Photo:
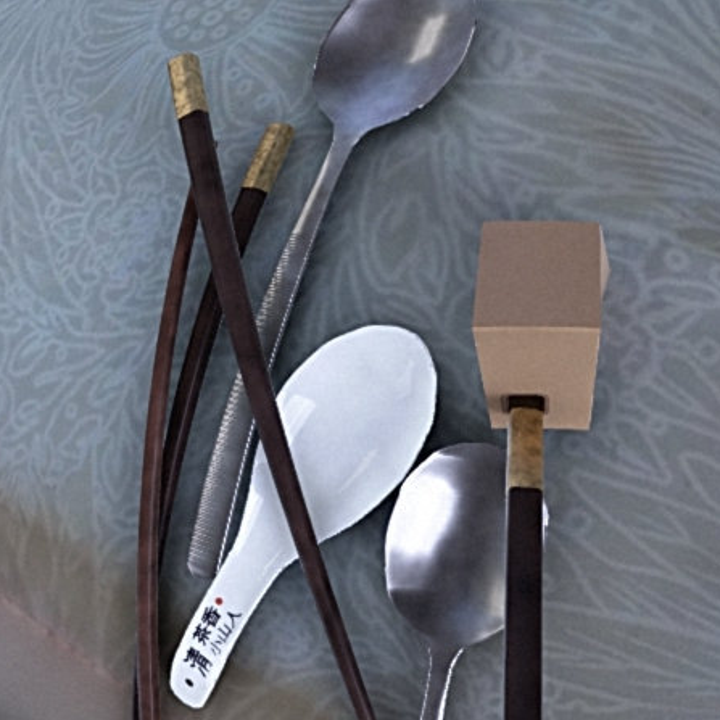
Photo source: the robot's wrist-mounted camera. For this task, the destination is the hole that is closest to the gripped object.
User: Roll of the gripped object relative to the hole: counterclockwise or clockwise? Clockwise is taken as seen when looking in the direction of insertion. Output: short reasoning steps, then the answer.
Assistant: Across its leading end, its midline runs from (509, 414) to (541, 417)
Matched to the hole, that would run from (509, 416) to (542, 415)
So it's rolled about 10° clockwise
Answer: Clockwise
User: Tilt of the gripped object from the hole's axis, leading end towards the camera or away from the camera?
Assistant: Away
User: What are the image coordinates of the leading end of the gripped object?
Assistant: (525, 415)
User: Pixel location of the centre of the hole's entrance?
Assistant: (525, 404)
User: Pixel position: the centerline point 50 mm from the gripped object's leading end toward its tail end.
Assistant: (522, 623)
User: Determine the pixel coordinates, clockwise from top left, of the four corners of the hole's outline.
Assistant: (503, 395), (545, 395), (545, 414), (506, 413)
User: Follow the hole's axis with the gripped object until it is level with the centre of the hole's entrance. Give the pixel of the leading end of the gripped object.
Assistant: (526, 405)
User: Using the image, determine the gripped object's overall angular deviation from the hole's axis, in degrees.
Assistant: 14 degrees
